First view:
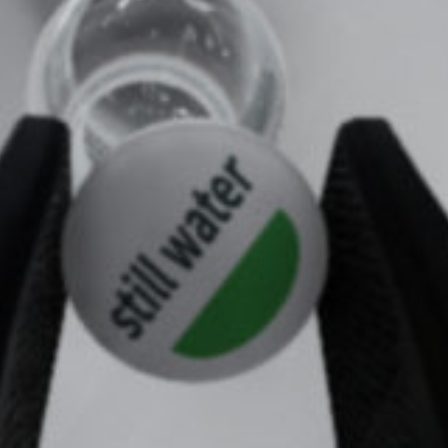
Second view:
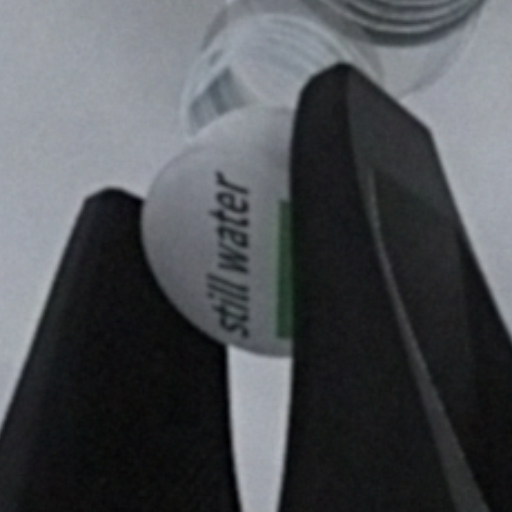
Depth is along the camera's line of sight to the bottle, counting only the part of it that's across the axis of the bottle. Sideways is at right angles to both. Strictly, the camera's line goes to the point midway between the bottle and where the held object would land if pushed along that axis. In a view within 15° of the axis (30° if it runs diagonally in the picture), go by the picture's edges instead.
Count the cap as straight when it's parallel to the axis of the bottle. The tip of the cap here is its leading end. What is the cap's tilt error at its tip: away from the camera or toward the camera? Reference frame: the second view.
The tip is off by 3° away from the camera.
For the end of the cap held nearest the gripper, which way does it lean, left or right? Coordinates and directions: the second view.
left
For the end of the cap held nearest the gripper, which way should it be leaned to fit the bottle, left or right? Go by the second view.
right
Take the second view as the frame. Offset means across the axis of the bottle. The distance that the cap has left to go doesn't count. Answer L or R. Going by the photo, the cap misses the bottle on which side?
R
